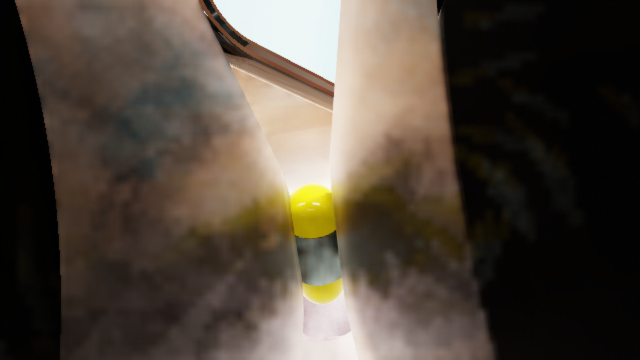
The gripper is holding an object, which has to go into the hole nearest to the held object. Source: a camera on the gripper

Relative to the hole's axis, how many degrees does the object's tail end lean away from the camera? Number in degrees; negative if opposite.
+1

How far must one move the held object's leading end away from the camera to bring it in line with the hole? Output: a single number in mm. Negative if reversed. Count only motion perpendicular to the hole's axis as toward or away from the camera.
+3.3

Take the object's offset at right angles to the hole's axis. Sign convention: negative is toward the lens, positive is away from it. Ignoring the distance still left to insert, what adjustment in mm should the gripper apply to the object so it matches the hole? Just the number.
3.3
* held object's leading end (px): (324, 298)
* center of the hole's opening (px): (327, 311)
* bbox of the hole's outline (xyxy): [291, 286, 364, 338]
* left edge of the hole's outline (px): (290, 315)
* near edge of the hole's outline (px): (330, 338)
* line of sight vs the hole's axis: 47 degrees
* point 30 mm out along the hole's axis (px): (309, 164)
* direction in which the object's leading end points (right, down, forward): [0.11, 0.86, 0.49]
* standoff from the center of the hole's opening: 6.1 mm
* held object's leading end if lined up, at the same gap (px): (324, 284)
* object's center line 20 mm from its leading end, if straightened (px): (312, 197)
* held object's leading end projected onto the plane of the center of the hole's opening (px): (327, 324)
